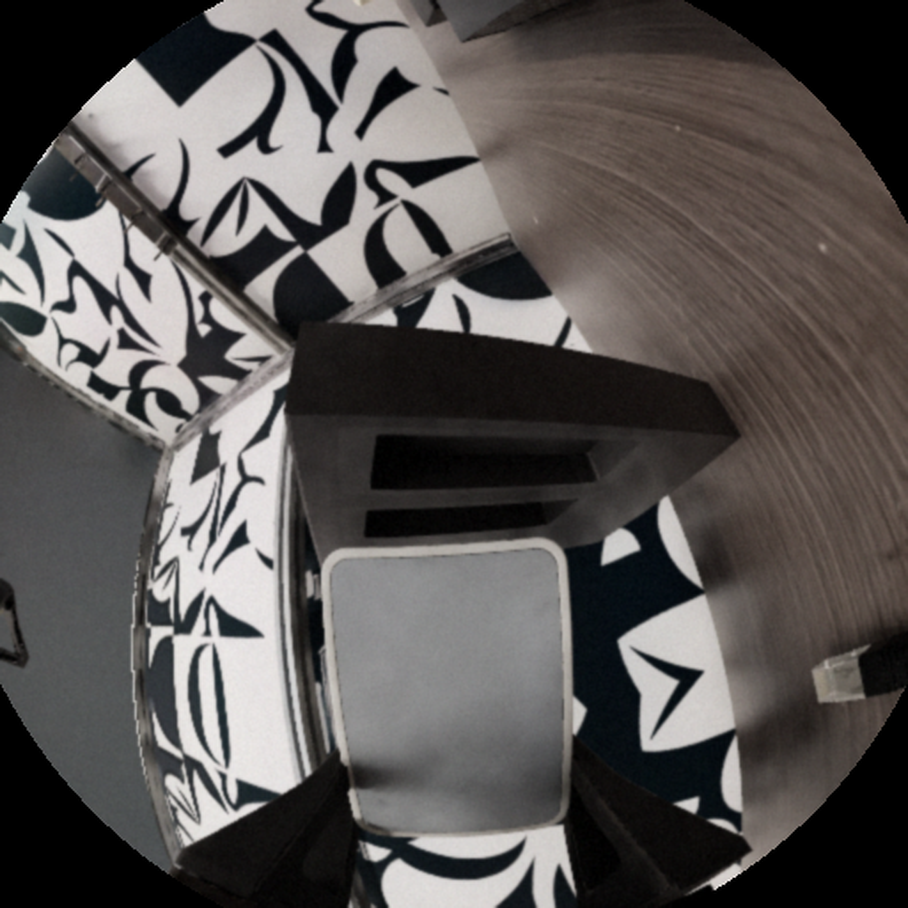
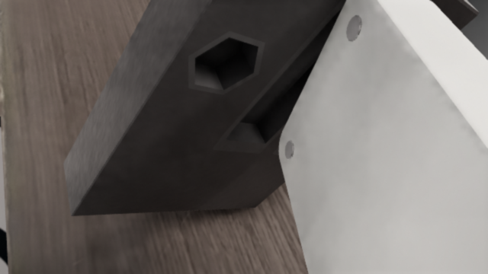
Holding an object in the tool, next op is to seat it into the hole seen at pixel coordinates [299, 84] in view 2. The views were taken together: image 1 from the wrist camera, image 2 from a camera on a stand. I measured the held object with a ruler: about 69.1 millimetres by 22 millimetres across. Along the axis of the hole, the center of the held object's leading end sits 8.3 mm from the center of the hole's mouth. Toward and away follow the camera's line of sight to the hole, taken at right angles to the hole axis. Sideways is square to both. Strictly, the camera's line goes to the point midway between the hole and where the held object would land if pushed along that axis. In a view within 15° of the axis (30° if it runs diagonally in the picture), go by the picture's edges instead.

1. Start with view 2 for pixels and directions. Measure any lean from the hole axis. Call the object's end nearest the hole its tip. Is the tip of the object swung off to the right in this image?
Yes.
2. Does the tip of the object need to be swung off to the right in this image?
No.
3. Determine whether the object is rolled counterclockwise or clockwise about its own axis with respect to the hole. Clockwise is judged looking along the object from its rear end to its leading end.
Counterclockwise
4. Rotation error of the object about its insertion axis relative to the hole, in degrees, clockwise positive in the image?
-18
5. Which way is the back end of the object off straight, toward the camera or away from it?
Toward the camera, by 16°.
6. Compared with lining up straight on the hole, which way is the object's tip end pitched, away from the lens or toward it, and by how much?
Away from the lens, 16°
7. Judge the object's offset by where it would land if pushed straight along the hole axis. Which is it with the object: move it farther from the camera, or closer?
Move it farther from the camera, 3.7 mm.
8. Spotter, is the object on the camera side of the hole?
Yes
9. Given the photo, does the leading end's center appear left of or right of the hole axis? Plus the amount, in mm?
12.1 mm right
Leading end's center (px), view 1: [442, 545]
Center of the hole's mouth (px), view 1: [474, 520]
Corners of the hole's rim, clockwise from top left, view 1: [366, 510], [578, 498], [547, 525], [363, 538]
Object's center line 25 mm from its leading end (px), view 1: [447, 626]
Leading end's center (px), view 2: [337, 78]
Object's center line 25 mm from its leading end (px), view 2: [361, 130]
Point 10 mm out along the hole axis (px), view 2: [311, 105]
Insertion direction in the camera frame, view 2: [-0.35, -0.79, 0.50]
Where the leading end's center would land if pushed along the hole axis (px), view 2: [326, 61]
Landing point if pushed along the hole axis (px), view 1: [438, 520]
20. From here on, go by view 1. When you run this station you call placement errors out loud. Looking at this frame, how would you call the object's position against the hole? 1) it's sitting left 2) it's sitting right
1
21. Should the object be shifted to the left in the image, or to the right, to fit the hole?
It should be shifted to the right.
